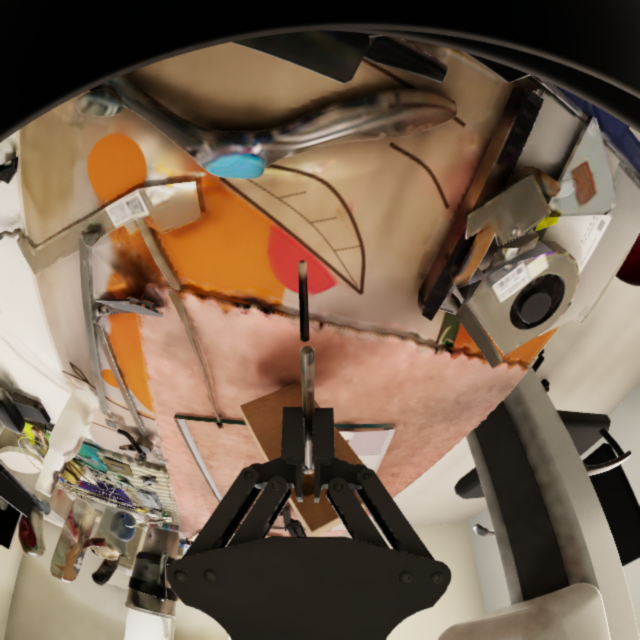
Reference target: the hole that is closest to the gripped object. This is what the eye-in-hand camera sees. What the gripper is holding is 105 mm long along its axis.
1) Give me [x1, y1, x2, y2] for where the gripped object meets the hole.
[250, 440, 350, 540]
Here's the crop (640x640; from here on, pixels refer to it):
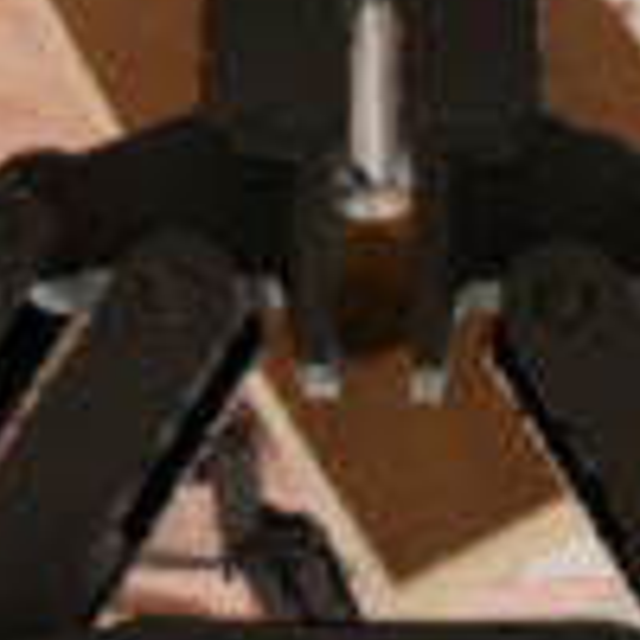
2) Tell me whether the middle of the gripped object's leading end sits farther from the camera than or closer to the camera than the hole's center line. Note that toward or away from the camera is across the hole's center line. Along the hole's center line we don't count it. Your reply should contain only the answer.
closer
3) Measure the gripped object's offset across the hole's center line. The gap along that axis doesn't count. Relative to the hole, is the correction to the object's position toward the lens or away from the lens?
Away from the lens
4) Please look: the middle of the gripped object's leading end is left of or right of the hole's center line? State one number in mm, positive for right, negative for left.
2
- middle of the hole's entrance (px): [356, 290]
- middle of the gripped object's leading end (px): [376, 174]
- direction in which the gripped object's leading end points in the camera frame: [-0.01, 0.81, 0.59]
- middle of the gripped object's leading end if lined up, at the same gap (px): [345, 145]
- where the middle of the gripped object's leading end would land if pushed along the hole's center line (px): [383, 315]
